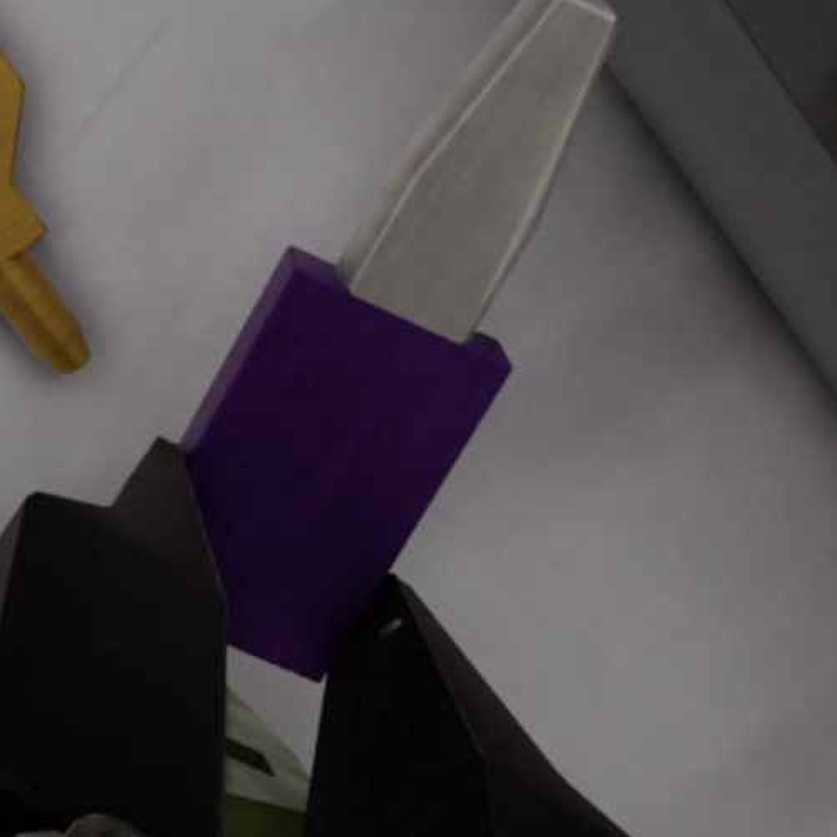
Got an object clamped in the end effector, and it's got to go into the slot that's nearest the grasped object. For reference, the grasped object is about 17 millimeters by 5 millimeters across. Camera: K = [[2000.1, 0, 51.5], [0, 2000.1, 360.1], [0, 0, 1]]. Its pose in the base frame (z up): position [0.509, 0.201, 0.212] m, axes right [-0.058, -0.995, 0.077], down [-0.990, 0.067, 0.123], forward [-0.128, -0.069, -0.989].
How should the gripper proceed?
Swing the object's tail end 4° left and 15° to the far side, pivoting on its leading end. Roll it 3° clockwise, as seen from its tail end. Shift the object 4 mm to the far side. Then push it straight in.

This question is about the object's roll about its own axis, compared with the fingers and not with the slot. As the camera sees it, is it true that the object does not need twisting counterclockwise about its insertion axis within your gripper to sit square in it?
Yes

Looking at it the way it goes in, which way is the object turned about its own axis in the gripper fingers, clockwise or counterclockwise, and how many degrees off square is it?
6° counterclockwise

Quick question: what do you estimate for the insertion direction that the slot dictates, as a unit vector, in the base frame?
[-0.88, 0.48, 0.00]

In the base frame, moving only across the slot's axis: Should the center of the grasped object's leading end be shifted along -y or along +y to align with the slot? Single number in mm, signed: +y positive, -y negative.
-1

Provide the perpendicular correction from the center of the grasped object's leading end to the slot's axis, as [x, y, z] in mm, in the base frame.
[-0.4, -0.7, -4.1]

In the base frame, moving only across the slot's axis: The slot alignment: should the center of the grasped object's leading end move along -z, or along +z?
-z
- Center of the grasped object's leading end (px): (214, 625)
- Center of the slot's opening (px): (164, 718)
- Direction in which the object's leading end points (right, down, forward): [-0.43, 0.83, 0.34]
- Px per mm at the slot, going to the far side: 2.8
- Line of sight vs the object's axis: 66°
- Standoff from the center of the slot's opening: 9 mm
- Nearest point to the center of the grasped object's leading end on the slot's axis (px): (215, 616)
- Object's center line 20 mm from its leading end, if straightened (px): (334, 381)
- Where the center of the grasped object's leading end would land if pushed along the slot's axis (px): (162, 731)
